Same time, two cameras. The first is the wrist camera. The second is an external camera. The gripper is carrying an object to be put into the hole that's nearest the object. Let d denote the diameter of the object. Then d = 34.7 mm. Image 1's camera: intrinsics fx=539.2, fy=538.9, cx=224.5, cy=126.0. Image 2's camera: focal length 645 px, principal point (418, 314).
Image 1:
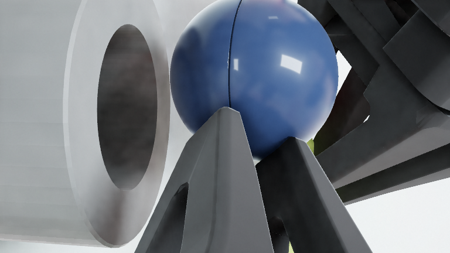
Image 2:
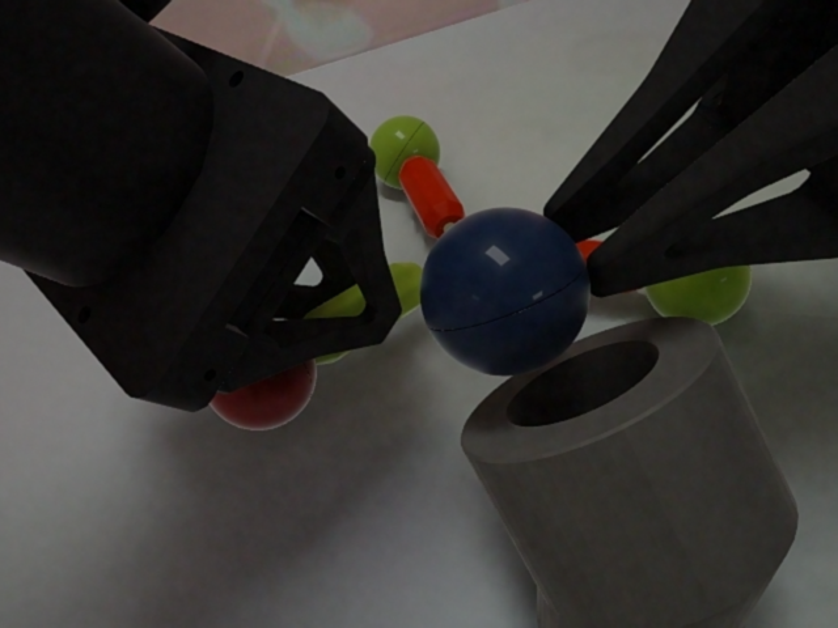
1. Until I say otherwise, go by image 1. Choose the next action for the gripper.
Swing the object's back end 6.8° further from the camera, pivoting on its leading end. Move the object 6.7 mm toward the bottom of the picture and 4.2 mm nearer to the camera. Then guide it straight in.
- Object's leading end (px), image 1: (176, 77)
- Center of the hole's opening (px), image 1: (131, 108)
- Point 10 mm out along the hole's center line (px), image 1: (176, 108)
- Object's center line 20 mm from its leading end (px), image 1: (265, 77)
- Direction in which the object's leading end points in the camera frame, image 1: [-0.95, -0.03, 0.30]
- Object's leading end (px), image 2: (532, 365)
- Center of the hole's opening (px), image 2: (579, 381)
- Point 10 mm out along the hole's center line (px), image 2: (559, 341)
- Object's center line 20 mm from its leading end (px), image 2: (499, 280)
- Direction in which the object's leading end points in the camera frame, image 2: [0.39, 0.89, 0.23]
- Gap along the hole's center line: 8.7 mm
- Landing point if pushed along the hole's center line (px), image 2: (550, 400)
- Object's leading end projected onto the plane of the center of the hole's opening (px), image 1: (138, 77)
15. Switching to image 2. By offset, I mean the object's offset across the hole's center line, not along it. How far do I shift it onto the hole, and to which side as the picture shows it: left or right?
7.3 mm to the right
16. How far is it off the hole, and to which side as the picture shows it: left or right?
7.3 mm to the left
